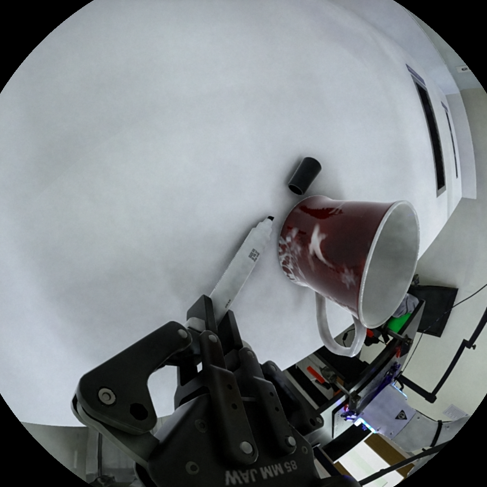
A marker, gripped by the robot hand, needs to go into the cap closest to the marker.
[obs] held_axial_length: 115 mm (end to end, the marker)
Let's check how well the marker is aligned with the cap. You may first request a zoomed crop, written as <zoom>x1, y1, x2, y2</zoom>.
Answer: <zoom>250, 150, 350, 250</zoom>
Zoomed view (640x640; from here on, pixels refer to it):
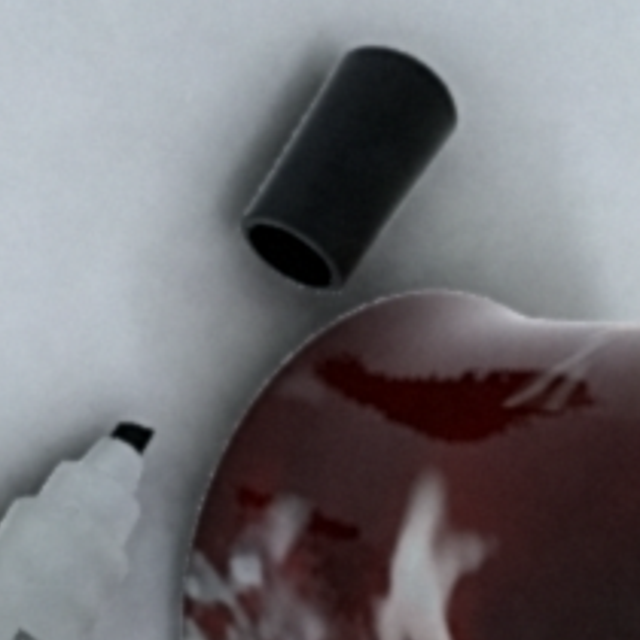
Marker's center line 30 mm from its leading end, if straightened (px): (12, 609)
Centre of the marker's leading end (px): (142, 423)

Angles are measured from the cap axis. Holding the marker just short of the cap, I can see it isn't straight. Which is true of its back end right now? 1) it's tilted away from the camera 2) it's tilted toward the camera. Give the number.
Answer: 2

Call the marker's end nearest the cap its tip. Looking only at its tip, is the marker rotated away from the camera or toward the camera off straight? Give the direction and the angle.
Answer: Away from the camera, 15°
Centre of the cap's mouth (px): (291, 255)
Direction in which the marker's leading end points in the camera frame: [0.51, -0.80, 0.31]

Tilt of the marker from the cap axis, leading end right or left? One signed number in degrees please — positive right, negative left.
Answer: -4

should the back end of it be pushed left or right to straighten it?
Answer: left
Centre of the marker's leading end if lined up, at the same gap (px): (169, 432)

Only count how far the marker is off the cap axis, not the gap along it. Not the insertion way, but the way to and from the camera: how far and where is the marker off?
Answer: 4.4 mm too far from the camera

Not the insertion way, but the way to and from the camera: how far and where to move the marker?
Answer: 4.4 mm closer to the camera
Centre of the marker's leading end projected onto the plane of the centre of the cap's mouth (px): (262, 251)
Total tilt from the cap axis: 16°
